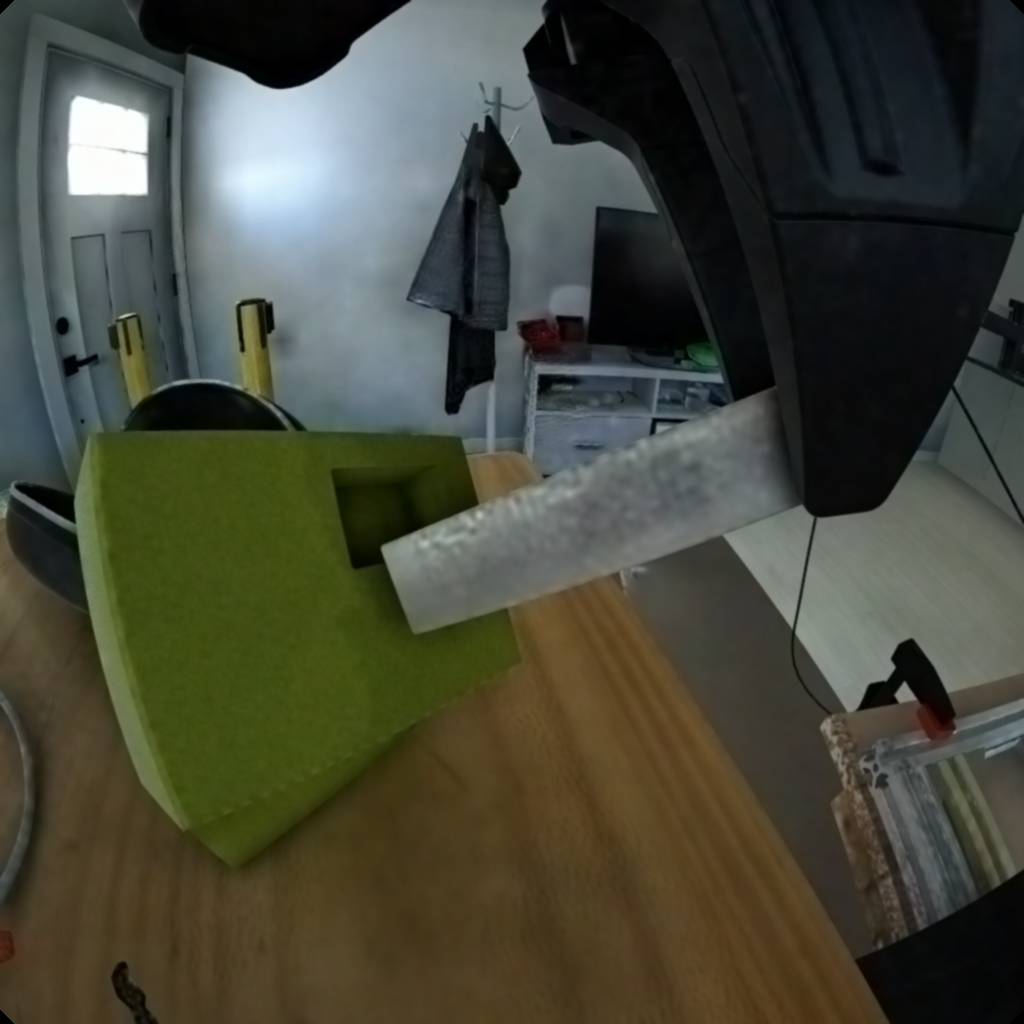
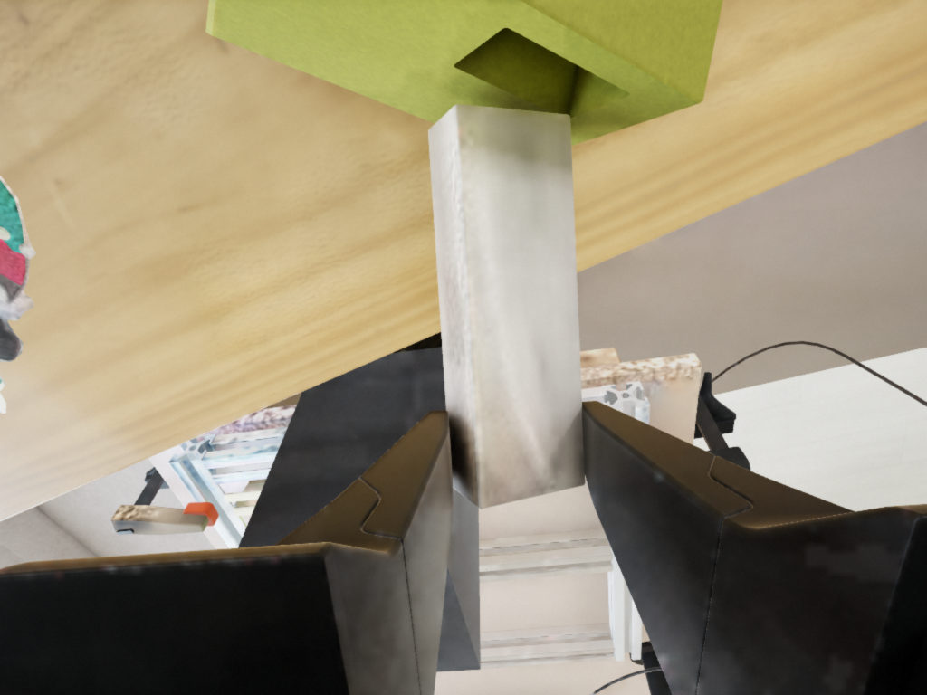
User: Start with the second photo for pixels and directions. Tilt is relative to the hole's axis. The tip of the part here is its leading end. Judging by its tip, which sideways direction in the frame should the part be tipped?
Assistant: Right
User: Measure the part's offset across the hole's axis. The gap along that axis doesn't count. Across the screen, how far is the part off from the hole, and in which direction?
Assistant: 7 mm to the left
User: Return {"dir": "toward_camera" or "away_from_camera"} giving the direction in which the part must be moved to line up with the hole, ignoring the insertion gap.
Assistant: {"dir": "toward_camera"}
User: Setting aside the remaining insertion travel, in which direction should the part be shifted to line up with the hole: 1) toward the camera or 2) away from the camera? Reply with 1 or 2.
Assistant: 1
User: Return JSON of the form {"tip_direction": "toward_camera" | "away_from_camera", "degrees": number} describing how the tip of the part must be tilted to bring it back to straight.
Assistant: {"tip_direction": "away_from_camera", "degrees": 4}
